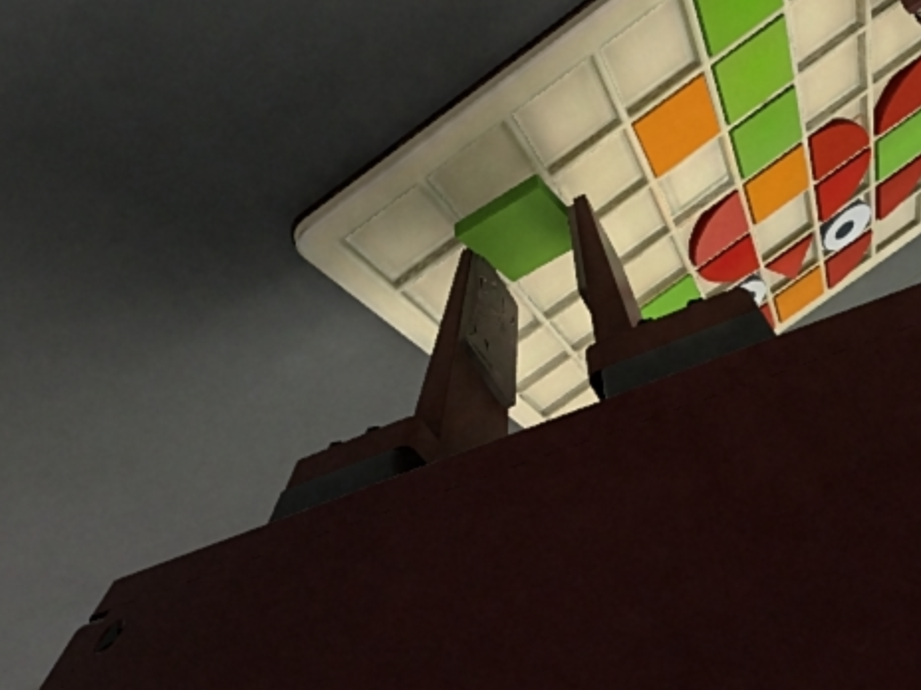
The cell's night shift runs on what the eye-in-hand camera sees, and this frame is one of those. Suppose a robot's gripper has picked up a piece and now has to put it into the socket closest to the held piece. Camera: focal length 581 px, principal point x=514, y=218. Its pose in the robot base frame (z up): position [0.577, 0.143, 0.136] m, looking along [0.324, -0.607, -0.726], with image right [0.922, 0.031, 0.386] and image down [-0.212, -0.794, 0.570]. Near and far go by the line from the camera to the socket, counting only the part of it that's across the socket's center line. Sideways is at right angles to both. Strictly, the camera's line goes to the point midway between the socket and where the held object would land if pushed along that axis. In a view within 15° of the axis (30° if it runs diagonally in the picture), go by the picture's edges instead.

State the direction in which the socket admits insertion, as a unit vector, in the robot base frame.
[0.00, 0.00, -1.00]
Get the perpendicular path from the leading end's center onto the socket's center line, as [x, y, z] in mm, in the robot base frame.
[-2.4, 3.6, 0.0]
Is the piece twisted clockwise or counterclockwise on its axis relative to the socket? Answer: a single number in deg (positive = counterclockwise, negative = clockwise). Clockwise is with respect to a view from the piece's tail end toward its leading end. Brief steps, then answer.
Across its leading end, its midline runs from x=483, y=249 to x=563, y=202
Matched to the socket, that would run from x=479, y=245 to x=566, y=206
So it's rolled about 9° counterclockwise
=> 9
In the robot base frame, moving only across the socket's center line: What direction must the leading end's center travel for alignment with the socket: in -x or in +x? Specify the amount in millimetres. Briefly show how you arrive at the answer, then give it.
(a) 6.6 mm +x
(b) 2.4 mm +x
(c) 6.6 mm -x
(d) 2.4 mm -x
Move right ≈ -0.4 mm, along [0.88, 0.47, 0.00]
Move away from the camera ≈ -4.3 mm, along [0.47, -0.88, 0.00]
x: -0.4 × 0.88 + -4.3 × 0.47 = -2.4 mm
=> d
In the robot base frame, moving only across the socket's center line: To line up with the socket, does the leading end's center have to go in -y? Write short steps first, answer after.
Move right ≈ -0.4 mm, along [0.88, 0.47, 0.00]
Move away from the camera ≈ -4.3 mm, along [0.47, -0.88, 0.00]
y: -0.4 × 0.47 + -4.3 × -0.88 = 3.6 mm
=> no
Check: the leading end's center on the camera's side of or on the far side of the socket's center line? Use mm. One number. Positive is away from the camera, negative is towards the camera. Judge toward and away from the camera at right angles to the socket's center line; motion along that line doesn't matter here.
4.3
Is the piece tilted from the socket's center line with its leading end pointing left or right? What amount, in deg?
right, 16°
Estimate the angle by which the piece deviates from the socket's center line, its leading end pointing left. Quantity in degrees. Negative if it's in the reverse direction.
-16
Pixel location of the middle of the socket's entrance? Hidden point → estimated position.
x=488, y=179
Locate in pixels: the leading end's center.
x=522, y=226
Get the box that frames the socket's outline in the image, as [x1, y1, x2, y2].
[424, 119, 545, 232]
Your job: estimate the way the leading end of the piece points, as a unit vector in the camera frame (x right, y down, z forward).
[-0.14, -0.70, 0.70]
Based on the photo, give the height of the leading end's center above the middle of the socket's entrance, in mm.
19.3 mm
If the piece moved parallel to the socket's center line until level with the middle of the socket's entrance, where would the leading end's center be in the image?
x=495, y=187
